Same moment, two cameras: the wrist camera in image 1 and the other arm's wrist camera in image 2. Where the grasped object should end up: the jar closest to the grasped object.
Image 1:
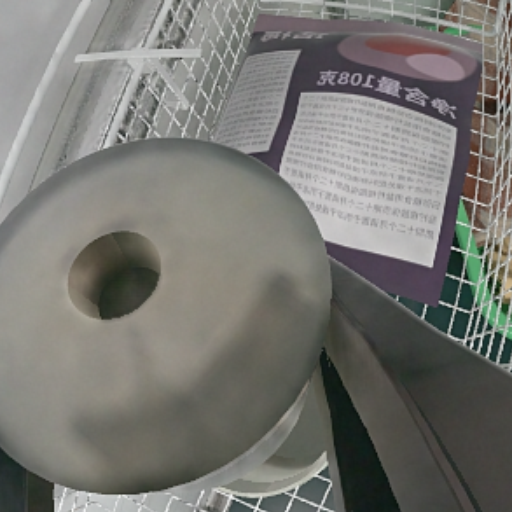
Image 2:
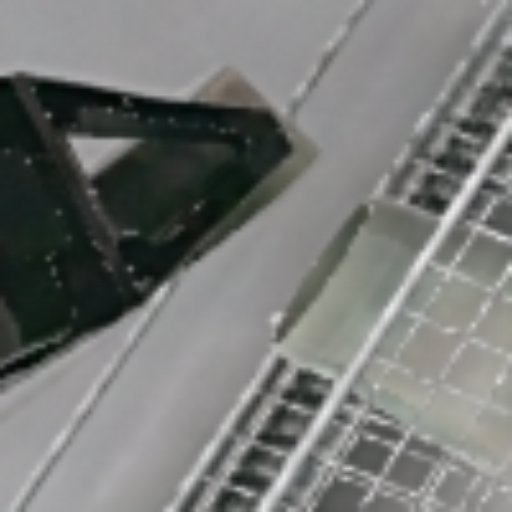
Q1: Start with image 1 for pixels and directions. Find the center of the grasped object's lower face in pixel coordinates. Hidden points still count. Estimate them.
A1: (180, 362)

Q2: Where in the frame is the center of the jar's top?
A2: (249, 405)

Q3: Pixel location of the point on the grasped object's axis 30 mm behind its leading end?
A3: (129, 295)

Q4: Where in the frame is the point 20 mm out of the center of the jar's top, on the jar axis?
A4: (225, 411)

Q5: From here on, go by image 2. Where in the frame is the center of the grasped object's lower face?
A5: (241, 213)

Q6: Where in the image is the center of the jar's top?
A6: (321, 270)

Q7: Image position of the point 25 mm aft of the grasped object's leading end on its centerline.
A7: (171, 151)

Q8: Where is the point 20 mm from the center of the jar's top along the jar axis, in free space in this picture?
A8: (248, 240)

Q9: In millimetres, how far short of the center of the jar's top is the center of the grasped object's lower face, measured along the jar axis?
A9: 24.6 mm

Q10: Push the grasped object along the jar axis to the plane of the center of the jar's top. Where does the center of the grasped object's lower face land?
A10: (329, 250)

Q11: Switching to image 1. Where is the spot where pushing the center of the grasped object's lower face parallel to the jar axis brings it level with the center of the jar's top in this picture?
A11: (219, 366)

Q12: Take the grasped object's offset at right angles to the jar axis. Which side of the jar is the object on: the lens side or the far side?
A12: the far side

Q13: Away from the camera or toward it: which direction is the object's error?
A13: Away from the camera.

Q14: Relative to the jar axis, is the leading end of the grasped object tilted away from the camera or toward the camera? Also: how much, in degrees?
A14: away, 11 degrees

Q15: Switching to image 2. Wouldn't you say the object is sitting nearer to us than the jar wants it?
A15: No

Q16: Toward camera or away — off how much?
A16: 11.1 mm away from the camera.

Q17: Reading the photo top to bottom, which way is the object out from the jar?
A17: Toward the top
